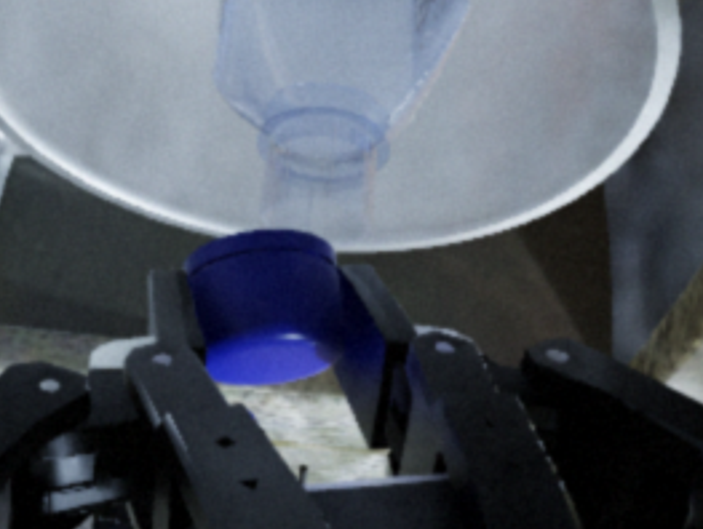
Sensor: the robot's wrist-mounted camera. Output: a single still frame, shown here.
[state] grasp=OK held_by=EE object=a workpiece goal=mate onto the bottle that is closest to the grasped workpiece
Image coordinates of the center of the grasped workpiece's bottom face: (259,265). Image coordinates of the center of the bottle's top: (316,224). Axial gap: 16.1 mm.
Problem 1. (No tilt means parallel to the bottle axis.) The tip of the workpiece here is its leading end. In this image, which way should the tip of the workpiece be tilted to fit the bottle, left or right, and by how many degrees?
Right, 13 degrees
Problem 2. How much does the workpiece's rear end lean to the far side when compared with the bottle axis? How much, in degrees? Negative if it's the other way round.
-2
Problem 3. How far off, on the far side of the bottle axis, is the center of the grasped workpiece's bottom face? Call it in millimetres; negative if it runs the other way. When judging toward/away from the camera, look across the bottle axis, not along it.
-10.6
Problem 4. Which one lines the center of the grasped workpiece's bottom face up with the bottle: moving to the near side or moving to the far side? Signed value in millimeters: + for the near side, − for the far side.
-10.6
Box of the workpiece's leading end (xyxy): [182, 228, 334, 296]
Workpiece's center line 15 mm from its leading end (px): (266,333)
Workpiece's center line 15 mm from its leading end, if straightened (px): (249,333)
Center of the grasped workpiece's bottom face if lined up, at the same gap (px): (309,290)
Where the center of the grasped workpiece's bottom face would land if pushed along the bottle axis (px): (268,196)
